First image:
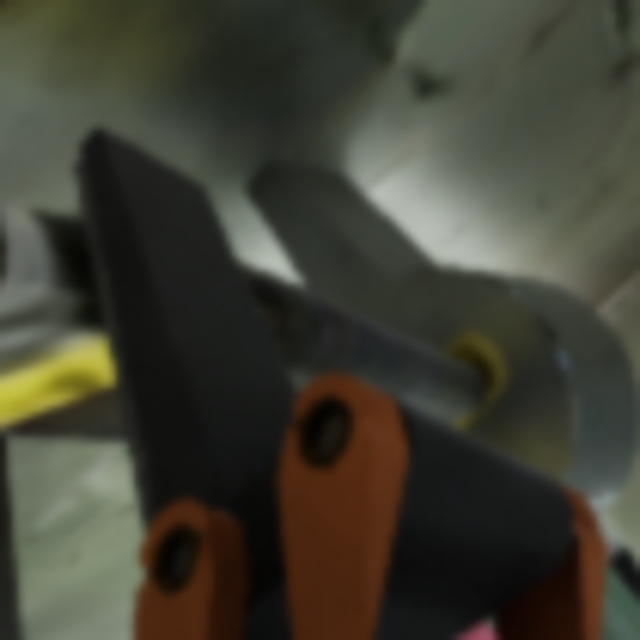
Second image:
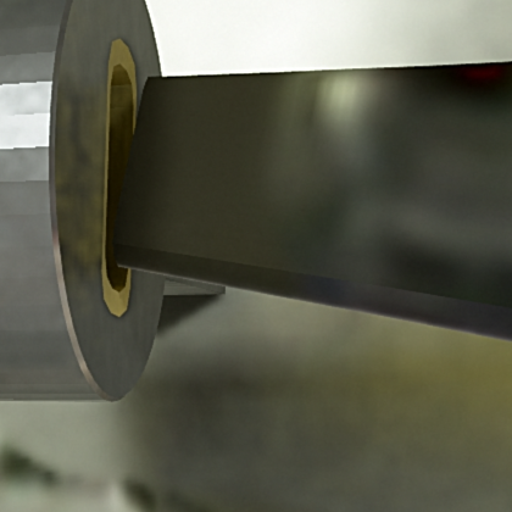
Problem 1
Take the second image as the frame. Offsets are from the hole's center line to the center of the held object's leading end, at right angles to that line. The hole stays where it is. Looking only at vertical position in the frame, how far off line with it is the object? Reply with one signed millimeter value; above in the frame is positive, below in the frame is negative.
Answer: +1 mm
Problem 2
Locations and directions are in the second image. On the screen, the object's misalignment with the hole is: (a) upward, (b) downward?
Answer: (a) upward
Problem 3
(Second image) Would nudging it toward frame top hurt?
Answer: Yes
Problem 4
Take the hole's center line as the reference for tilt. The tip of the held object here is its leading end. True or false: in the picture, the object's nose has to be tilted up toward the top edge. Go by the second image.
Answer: False
